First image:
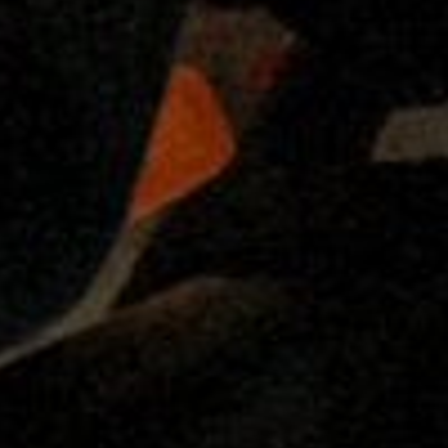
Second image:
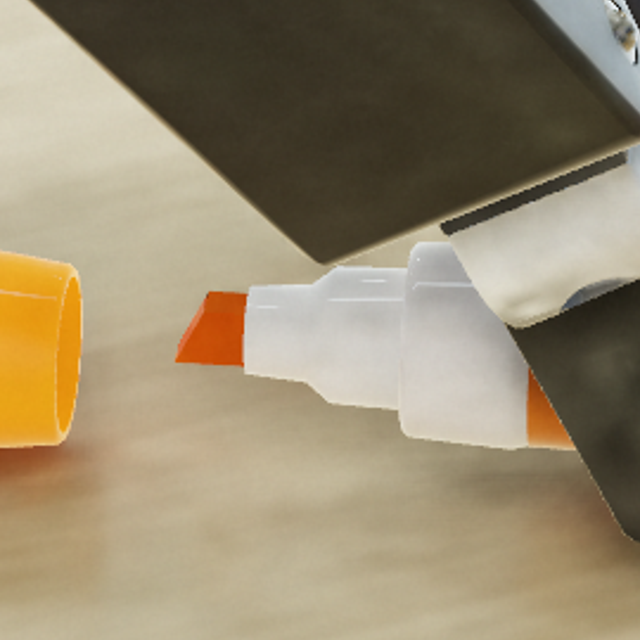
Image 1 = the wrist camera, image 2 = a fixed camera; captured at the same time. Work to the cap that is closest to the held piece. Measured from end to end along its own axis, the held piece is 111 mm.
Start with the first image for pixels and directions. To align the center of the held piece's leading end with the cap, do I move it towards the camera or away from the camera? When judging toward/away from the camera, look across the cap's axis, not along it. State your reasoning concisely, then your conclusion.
The first image: leading end at (254, 78), cap at (206, 114)
The second image: leading end at (176, 336), cap at (68, 354)
Let g be the gap along the axis, d the offset away from the first image's camera, and s the offset downward in the first image
s ≈ -1.6 mm
In the first image it looks 7.7 mm out along the axis: 0.96 g + 0.3 d = 7.7
In the second image it looks -2.1 mm across the axis (down is positive): 1.0 d + 0.04 s = -2.1
Solving: g = 8.7 mm, d = -2.0 mm
So: away
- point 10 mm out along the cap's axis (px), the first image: (271, 83)
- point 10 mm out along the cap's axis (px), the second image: (188, 362)
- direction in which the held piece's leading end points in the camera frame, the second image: [-0.98, -0.06, 0.16]
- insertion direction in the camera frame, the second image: [-0.98, -0.07, 0.17]
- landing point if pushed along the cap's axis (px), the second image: (72, 329)
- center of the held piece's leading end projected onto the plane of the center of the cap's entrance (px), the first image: (197, 105)
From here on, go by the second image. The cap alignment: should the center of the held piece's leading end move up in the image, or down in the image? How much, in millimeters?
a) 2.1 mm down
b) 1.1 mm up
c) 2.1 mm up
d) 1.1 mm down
a
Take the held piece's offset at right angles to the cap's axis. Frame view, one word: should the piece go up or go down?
down
